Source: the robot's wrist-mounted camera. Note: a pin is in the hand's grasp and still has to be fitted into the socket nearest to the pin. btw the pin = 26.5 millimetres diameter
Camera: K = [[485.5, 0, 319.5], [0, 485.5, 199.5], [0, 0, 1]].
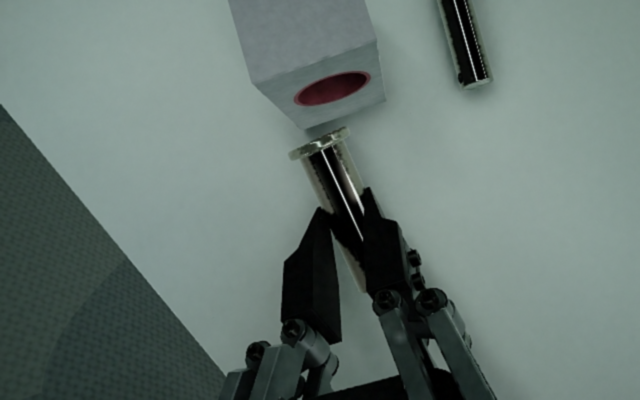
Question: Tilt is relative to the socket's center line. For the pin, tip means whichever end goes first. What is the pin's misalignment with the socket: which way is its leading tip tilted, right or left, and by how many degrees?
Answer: Left, 7 degrees
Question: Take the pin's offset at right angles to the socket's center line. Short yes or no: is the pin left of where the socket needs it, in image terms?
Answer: Yes
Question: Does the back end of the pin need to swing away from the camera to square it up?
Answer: No
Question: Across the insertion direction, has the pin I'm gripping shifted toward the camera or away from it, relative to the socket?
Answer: It has shifted away from the camera.
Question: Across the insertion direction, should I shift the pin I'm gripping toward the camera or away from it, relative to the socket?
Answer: I should shift it toward the camera.
